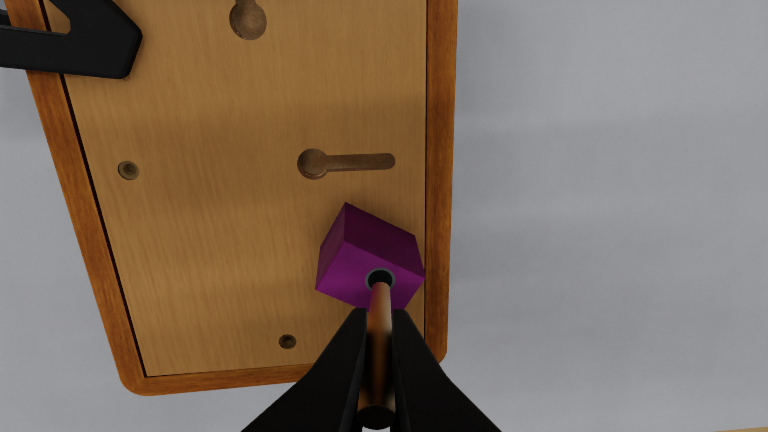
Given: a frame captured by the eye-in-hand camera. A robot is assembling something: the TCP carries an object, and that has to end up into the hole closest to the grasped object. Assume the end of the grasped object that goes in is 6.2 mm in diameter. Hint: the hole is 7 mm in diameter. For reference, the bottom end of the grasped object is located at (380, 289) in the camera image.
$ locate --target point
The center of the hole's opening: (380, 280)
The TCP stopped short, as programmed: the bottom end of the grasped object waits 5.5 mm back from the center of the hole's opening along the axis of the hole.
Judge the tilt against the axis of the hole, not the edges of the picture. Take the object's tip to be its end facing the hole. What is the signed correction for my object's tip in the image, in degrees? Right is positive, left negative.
-5°
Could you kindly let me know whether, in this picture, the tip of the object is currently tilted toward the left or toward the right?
The tip is tilted toward the right.
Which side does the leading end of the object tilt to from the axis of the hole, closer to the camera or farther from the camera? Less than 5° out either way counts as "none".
none
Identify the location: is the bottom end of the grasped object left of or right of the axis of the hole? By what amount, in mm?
0.0 mm
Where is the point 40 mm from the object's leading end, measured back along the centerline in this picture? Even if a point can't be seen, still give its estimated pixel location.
(376, 414)
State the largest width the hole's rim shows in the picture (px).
25 px
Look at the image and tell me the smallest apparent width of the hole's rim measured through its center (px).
21 px
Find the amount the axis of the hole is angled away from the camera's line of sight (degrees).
33°
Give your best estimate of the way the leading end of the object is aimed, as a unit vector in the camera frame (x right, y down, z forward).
[0.02, -0.49, 0.87]
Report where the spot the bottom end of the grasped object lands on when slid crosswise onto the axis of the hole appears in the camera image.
(381, 291)
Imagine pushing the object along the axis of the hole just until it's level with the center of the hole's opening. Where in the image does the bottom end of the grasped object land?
(379, 278)
